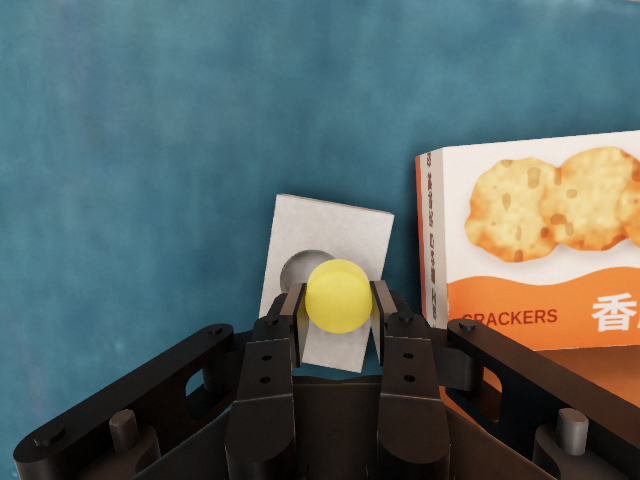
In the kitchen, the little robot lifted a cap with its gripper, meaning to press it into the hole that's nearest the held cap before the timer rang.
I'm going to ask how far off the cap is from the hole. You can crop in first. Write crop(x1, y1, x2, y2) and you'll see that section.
crop(240, 160, 430, 350)
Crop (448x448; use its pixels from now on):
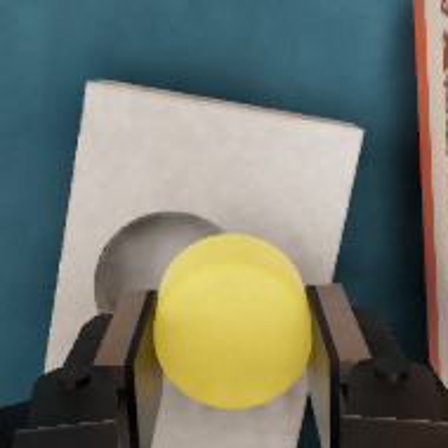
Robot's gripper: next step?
Tilt the cap's rear end 3° towards the camera, pivoting on its leading end. Move the cap 13 mm left and 2 mm away from the camera. Then push it straight in.
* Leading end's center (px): [231, 304]
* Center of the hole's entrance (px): [171, 288]
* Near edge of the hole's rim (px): [179, 211]
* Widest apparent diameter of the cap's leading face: 147 px
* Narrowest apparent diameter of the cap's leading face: 137 px
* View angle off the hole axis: 18°
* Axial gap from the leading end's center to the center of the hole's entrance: 12 mm
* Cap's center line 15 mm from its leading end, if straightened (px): [232, 329]
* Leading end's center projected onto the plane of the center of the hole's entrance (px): [231, 287]
